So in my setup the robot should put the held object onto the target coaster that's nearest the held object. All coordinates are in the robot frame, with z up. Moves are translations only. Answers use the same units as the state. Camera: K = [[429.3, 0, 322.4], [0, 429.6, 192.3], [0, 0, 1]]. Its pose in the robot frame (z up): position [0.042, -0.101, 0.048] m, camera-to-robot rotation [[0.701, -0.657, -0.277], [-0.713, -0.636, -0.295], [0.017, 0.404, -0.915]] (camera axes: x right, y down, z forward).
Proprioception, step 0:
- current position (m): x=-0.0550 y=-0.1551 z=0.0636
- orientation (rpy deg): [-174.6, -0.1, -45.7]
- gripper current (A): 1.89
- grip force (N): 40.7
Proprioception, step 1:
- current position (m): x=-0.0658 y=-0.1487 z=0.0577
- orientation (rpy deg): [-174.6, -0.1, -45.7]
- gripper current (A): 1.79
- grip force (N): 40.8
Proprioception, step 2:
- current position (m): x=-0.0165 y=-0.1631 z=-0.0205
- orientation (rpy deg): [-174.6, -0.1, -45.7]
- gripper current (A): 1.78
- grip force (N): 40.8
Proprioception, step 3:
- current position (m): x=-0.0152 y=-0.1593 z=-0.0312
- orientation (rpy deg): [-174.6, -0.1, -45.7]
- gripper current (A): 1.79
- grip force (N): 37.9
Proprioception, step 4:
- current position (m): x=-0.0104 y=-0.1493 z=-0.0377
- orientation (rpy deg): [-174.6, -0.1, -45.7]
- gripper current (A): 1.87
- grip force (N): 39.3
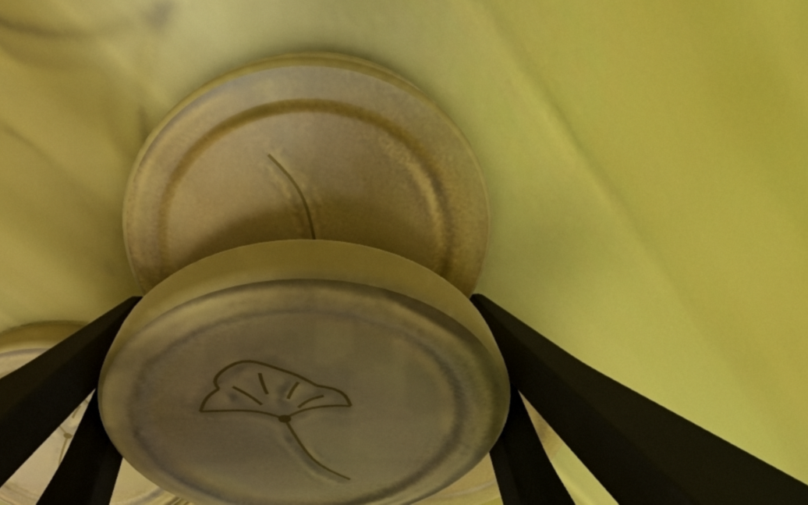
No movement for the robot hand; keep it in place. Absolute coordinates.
x=-0.0104 y=-0.1493 z=-0.0377
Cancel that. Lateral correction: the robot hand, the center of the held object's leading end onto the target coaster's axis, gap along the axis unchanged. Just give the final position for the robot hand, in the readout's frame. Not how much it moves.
x=0.0088 y=-0.1314 z=-0.0377
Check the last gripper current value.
1.87 A
